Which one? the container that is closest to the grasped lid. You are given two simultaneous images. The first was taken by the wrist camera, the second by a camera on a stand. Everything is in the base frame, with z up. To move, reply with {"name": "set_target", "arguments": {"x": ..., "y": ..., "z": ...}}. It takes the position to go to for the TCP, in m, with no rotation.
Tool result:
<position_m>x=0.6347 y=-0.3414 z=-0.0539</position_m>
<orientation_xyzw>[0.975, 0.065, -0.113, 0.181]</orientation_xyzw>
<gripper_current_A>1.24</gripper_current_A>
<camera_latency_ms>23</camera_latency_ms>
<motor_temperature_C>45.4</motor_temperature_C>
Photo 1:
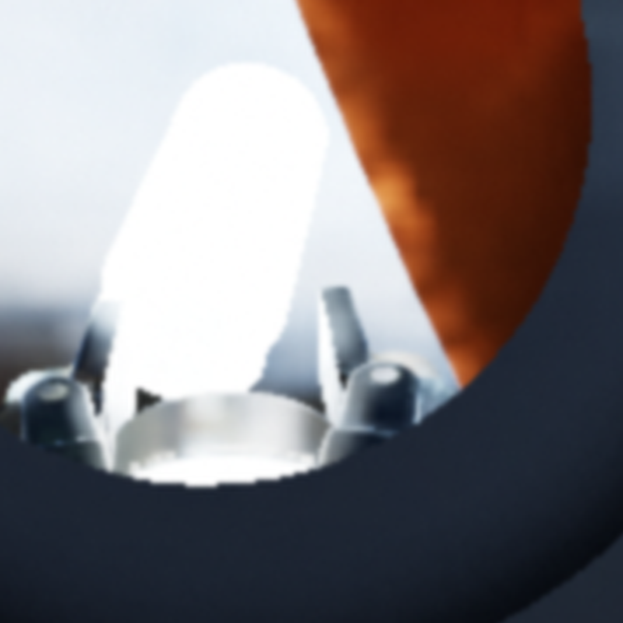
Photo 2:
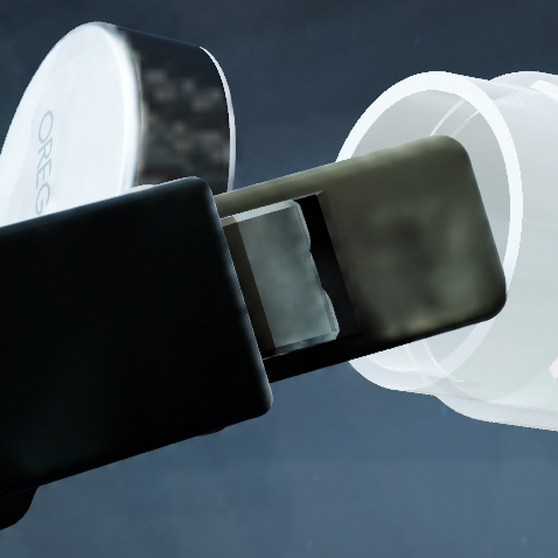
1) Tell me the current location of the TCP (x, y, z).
x=0.6347 y=-0.3414 z=-0.0539
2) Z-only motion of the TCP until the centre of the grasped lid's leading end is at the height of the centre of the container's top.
{"name": "set_target", "arguments": {"x": 0.6347, "y": -0.3414, "z": -0.0796}}
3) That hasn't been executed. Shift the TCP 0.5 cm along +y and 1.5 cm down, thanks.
{"name": "set_target", "arguments": {"x": 0.6347, "y": -0.3364, "z": -0.0689}}
